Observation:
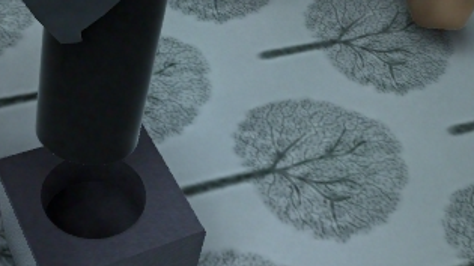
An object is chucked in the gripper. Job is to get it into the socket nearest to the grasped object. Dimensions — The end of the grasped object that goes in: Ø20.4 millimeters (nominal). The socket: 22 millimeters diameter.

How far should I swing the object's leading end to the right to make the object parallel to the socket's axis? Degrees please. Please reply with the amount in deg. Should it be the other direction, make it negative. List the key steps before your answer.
Leading end at (87, 131)
20 mm back along its center line: (100, 44)
If it were straight, that would be at (87, 56)
The difference has a component of 12.4 px to the right
At about 5.7 px/mm, that's 12.4 / 5.7 = 2.2 mm
Its top leans asin(2.2 / 20) = 6° that way, so its leading end points to the left
So: 6
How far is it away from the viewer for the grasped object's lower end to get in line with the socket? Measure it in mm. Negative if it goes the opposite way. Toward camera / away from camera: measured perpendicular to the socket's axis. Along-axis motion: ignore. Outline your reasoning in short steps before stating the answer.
Leading end at (87, 131), socket at (93, 194)
Gap along the axis ≈ 13.6 mm
Pushed straight in, it lands at (86, 173)
Its miss has a component of 21.4 px away from the viewer
Scale that way ≈ 3.79 px/mm
Offset = 21.4 / 3.79 = 5.6 mm
So: -5.6
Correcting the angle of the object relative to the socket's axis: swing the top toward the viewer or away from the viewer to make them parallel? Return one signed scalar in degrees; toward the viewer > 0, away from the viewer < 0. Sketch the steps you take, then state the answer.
If it were straight, the object would be seen about 41° from end-on
It's seen about 52° from end-on
Its top leans 52 - 41 = 11° away from the viewer, so its leading end points toward the viewer
So: 11
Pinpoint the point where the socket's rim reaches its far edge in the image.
(94, 153)
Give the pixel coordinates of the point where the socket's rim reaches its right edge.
(146, 195)
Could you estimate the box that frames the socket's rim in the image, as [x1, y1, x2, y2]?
[40, 153, 146, 239]
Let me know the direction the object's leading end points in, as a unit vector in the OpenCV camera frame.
[-0.20, 0.70, 0.69]
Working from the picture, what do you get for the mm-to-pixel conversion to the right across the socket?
4.8
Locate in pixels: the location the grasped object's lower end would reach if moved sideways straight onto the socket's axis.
(94, 154)
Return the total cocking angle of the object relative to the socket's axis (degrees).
13
